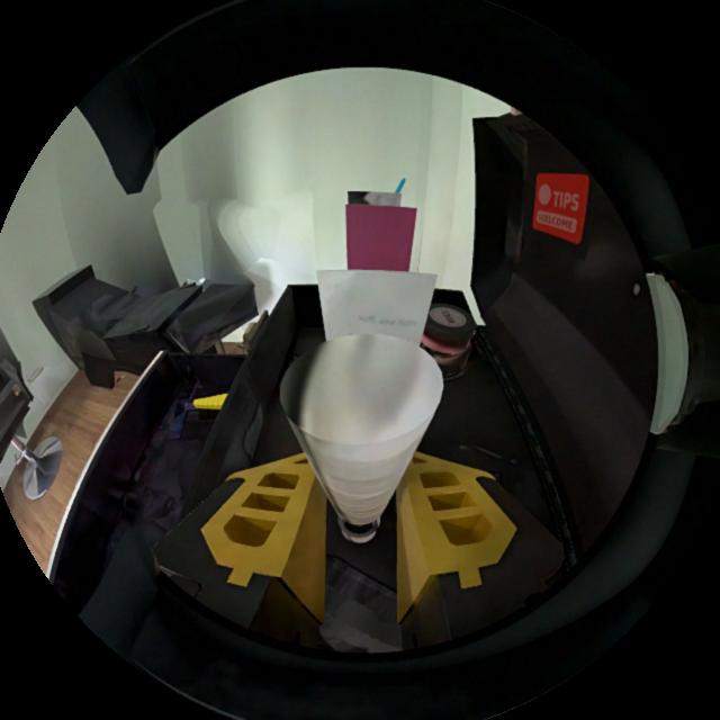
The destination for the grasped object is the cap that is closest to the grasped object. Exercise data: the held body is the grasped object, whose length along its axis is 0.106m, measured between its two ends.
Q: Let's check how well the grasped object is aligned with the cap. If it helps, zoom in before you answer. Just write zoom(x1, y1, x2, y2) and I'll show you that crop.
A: zoom(290, 440, 410, 560)
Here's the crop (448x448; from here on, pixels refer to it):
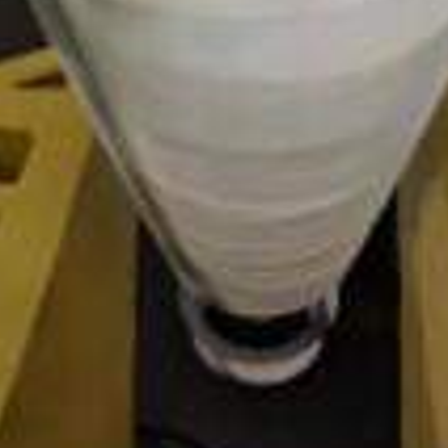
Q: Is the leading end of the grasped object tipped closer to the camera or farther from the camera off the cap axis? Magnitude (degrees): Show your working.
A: If it were straight, the grasped object would be seen about 17° from end-on
It's seen about 13° from end-on
Its upper end leans 17 - 13 = 4° closer to the camera, so its leading end points farther from the camera
Answer: Farther, 4 deg
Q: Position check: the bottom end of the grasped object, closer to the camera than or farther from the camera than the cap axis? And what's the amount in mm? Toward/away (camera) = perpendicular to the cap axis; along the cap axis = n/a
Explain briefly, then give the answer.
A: Leading end at (258, 265), cap at (258, 292)
Gap along the axis ≈ 8.3 mm
Pushed straight in, it lands at (257, 281)
Its miss has a component of 11.0 px farther from the camera
Scale that way ≈ 6.06 px/mm
Offset = 11.0 / 6.06 = 1.8 mm
Answer: Farther, 1.8 mm
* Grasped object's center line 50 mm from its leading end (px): (262, 152)
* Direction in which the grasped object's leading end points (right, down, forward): [-0.01, 0.72, 0.69]
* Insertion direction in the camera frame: [-0.02, 0.77, 0.64]
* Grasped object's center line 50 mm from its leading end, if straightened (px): (266, 120)
